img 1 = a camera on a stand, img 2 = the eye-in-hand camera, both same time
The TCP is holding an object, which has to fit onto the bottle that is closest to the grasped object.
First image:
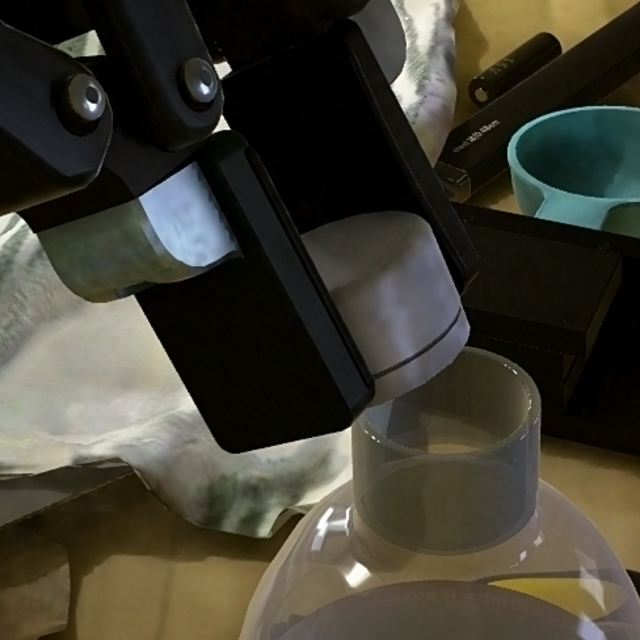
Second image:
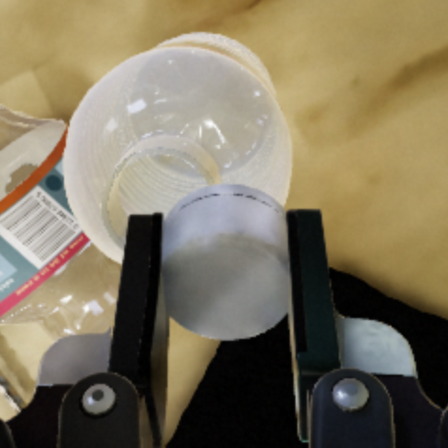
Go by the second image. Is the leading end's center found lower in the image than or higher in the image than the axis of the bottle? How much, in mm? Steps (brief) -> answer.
Leading end at (228, 237), bottle at (159, 205)
Gap along the axis ≈ 14.6 mm
Pushed straight on, it lands at (229, 219)
Its miss has a component of 12.6 px toward the bottom of the picture
Scale that way ≈ 4.56 px/mm
Offset = 12.6 / 4.56 = 2.8 mm
Final answer: Lower, 2.8 mm
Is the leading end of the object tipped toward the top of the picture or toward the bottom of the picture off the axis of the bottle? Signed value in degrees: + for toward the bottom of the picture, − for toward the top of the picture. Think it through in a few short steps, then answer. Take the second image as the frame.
Leading end at (228, 237)
10 mm back along its center line: (227, 270)
If it were straight, that would be at (227, 251)
The difference has a component of 19.8 px toward the bottom of the picture
At about 5.23 px/mm, that's 19.8 / 5.23 = 3.8 mm
Its tail end leans asin(3.8 / 10) = 22° that way, so its leading end points toward the top of the picture
Final answer: -22
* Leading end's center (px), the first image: (372, 362)
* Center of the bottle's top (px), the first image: (446, 399)
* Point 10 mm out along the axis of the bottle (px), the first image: (446, 337)
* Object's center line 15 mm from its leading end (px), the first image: (330, 257)
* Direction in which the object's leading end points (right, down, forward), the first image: [0.34, 0.90, 0.28]
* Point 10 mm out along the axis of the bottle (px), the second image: (154, 217)
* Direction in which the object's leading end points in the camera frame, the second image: [0.03, -0.42, 0.91]
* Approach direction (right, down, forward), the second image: [0.03, -0.04, 1.00]
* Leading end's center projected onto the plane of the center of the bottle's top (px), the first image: (373, 455)
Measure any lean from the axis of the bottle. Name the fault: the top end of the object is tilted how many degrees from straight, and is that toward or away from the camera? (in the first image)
11 degrees away from the camera
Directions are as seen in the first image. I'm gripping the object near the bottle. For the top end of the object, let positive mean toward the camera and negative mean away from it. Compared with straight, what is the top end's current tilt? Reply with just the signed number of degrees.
-11
